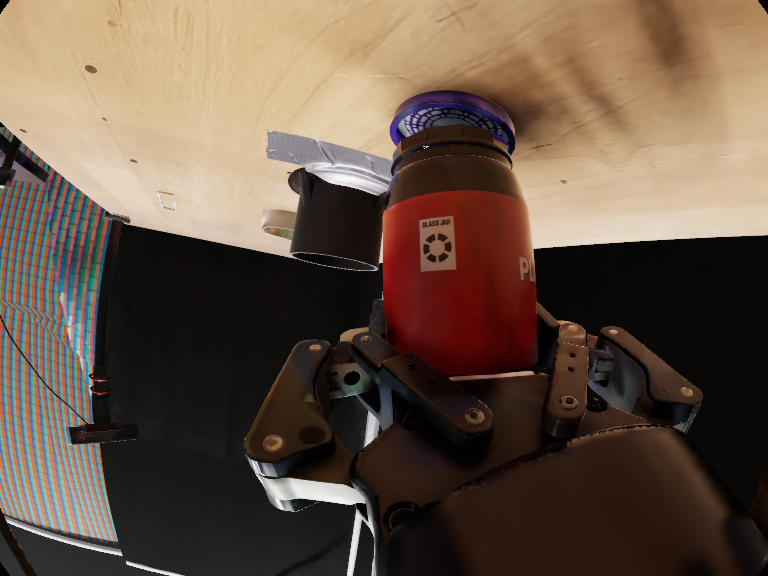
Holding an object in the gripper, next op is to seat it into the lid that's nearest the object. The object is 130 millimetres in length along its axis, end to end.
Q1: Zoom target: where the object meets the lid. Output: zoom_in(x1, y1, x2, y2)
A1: zoom_in(140, 70, 570, 500)
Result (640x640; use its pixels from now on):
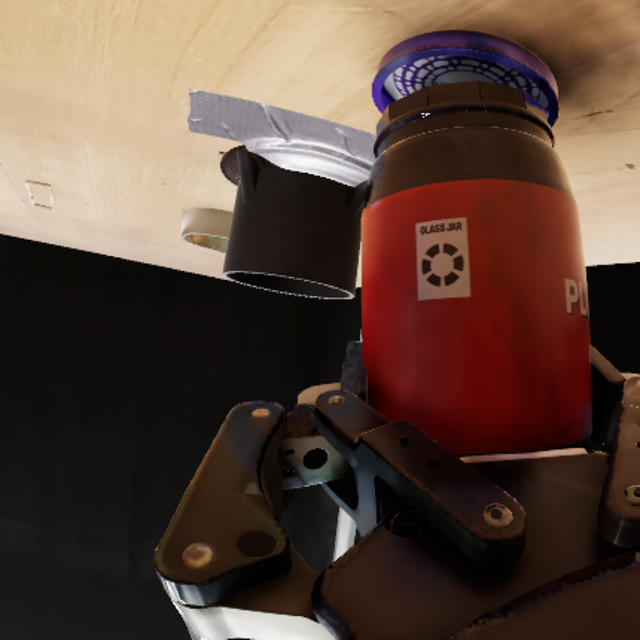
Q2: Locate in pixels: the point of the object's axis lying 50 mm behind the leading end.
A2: [472, 263]
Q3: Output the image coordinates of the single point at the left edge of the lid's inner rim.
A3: [380, 98]
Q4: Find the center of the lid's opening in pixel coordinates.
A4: [464, 105]
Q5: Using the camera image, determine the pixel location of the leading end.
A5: [461, 124]
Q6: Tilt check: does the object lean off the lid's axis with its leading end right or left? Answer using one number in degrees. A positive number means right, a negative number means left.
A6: -10
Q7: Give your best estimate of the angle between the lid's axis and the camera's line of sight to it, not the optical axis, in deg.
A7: 59°
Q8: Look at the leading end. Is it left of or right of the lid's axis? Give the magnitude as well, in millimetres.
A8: 0 mm
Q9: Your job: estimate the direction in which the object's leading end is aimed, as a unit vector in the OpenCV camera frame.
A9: [-0.02, -1.00, 0.09]
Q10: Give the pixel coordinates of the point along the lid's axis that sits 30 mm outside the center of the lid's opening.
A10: [457, 181]
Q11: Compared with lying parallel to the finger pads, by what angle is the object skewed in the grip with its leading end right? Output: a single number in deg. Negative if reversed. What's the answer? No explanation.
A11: 0
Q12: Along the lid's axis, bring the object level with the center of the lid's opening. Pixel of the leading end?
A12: [463, 106]
